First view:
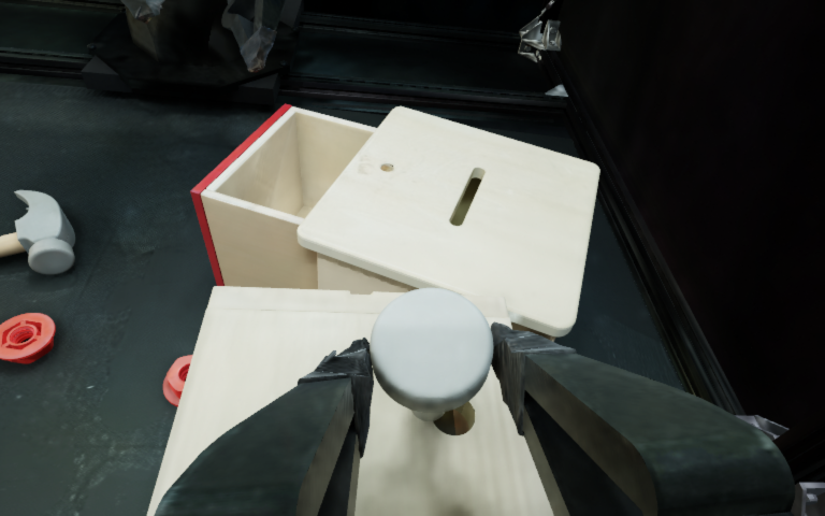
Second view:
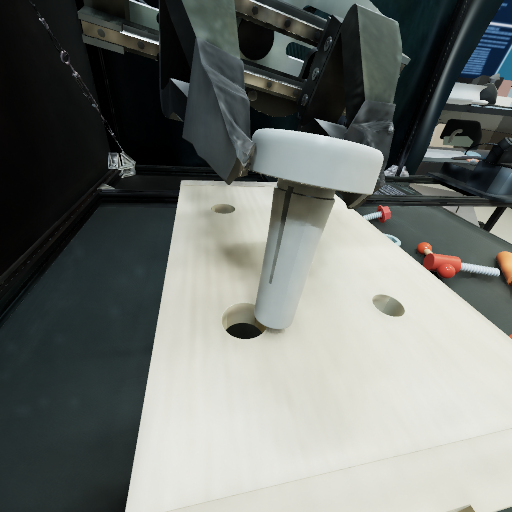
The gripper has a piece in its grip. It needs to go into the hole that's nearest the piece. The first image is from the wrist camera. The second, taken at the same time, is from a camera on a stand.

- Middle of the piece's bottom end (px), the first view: (428, 402)
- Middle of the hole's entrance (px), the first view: (453, 413)
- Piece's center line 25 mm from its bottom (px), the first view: (429, 378)
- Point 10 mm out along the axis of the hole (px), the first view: (458, 400)
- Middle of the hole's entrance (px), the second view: (244, 319)
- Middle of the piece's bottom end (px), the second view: (273, 316)
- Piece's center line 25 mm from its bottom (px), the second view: (289, 250)
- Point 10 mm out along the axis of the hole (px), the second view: (246, 299)
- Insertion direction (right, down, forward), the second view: [-0.08, 0.82, 0.57]
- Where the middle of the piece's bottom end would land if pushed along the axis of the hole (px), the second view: (272, 322)
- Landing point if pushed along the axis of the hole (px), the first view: (427, 406)

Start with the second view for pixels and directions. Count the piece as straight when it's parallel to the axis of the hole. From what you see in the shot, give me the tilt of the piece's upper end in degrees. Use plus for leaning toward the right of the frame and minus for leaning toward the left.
4°

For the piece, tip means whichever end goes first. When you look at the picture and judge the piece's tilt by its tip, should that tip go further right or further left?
The tip should go further right.

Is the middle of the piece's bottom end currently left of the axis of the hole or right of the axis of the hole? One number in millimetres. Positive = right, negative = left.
10

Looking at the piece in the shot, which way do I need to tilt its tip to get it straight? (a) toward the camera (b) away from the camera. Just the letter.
b
